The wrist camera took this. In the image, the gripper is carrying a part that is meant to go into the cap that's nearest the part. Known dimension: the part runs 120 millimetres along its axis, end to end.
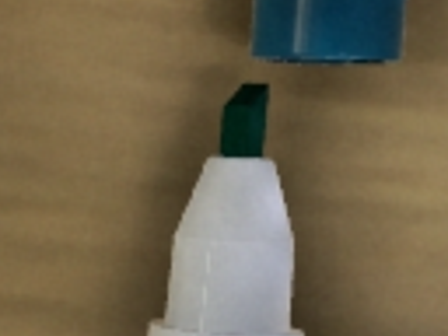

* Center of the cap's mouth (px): (324, 61)
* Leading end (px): (251, 81)
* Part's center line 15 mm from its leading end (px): (238, 233)
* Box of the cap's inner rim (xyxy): [257, 57, 392, 64]
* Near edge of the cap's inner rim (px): (326, 58)
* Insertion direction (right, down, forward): [0.03, -0.97, -0.22]
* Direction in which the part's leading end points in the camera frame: [0.05, -0.98, -0.20]
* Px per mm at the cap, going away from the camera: 0.5
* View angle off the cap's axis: 87°
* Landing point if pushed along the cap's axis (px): (252, 60)
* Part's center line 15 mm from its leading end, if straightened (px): (240, 233)
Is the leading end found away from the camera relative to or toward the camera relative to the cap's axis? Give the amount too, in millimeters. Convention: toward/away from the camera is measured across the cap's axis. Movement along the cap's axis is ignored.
Hard to tell from this view: somewhere between 20 mm toward and 7 mm away. I'd look again from closer, or from another side.
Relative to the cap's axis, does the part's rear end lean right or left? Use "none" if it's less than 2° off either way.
none
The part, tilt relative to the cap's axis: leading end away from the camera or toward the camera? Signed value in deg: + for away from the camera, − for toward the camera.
1
